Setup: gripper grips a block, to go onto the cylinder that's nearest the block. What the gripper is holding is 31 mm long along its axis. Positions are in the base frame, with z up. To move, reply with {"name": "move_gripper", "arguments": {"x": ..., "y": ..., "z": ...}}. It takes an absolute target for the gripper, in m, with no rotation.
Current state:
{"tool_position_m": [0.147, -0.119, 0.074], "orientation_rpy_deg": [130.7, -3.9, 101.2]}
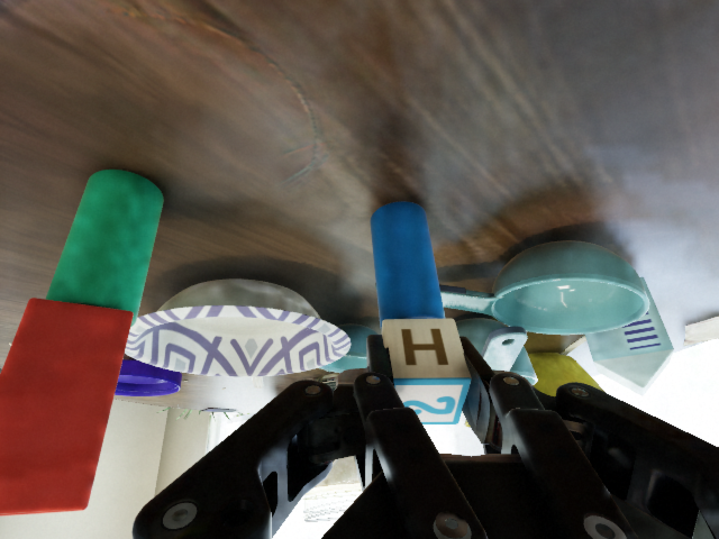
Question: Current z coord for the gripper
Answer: 0.074 m
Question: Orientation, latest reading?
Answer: [130.7, -3.9, 101.2]
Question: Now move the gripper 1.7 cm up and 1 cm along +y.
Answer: {"name": "move_gripper", "arguments": {"x": 0.147, "y": -0.109, "z": 0.091}}
